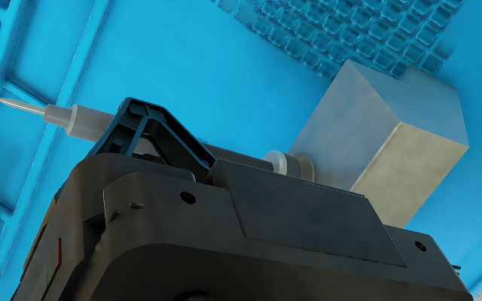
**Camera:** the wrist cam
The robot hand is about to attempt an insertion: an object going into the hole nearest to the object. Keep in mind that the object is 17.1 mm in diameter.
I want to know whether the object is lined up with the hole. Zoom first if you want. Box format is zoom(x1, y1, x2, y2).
zoom(230, 140, 330, 240)
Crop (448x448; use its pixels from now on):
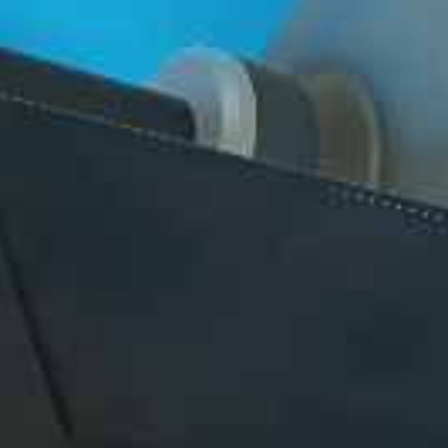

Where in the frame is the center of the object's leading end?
(261, 175)

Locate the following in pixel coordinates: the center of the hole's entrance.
(297, 190)

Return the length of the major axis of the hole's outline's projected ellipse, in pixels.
236 px

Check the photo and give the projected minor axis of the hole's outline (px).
131 px

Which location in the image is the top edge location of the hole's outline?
(328, 76)

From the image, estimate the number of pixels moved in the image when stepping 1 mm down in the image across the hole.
12.8

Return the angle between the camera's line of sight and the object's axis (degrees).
58°

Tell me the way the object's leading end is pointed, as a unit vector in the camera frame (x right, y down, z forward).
[0.86, 0.25, 0.45]

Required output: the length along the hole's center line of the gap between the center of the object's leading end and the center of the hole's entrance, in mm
1.4 mm

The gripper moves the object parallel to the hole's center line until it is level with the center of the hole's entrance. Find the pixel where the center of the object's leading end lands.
(275, 179)

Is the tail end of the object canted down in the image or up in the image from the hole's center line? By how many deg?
0°

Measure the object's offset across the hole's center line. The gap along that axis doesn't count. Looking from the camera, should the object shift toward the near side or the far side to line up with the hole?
Near side

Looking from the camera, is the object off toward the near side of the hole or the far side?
Far side
